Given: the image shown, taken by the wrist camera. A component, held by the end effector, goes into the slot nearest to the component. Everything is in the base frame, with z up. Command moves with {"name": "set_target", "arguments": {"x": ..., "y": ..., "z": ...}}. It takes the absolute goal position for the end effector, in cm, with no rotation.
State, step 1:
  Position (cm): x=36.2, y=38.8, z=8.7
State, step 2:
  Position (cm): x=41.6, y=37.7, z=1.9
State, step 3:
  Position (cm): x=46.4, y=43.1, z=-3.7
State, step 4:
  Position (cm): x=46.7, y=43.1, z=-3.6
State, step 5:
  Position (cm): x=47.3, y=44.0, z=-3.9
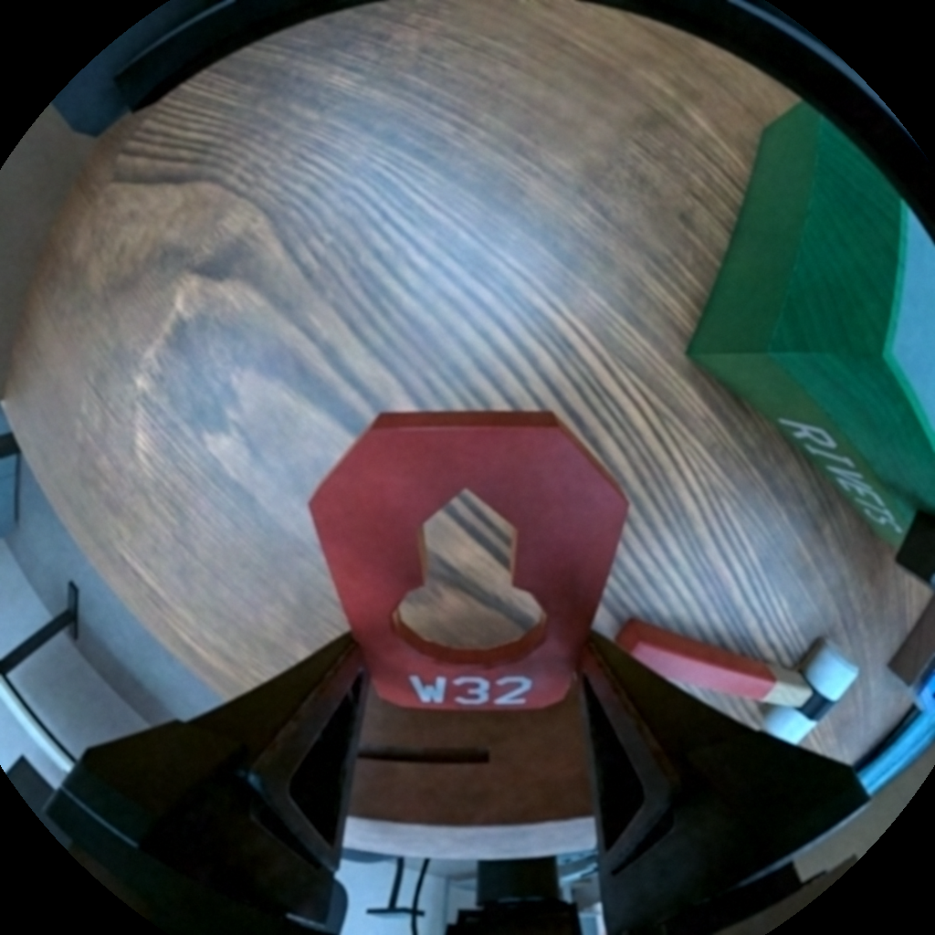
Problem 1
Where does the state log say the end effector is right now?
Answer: x=47.3, y=44.0, z=-3.9
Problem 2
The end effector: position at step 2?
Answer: x=41.6, y=37.7, z=1.9
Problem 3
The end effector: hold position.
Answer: {"name": "set_target", "arguments": {"x": 47.3, "y": 44.0, "z": -3.9}}
